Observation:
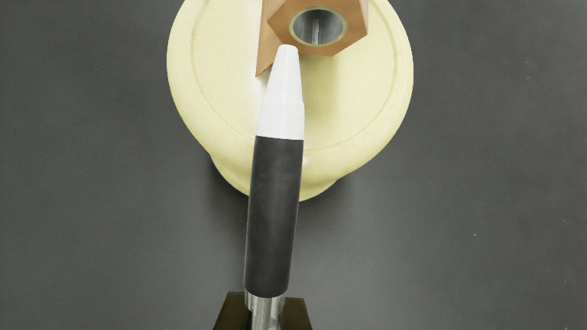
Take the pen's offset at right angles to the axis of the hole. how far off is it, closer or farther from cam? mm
closer, 2.7 mm

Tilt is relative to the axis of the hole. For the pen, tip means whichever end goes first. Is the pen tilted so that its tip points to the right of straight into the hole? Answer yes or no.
yes

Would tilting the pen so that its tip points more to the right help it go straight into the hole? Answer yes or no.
no

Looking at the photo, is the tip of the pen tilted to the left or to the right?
To the right.

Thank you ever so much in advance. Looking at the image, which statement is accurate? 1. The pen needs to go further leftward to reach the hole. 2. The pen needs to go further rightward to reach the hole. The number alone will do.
2

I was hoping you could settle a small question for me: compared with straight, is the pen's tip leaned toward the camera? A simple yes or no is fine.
Yes

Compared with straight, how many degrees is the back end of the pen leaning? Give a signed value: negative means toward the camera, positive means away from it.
+17.6°
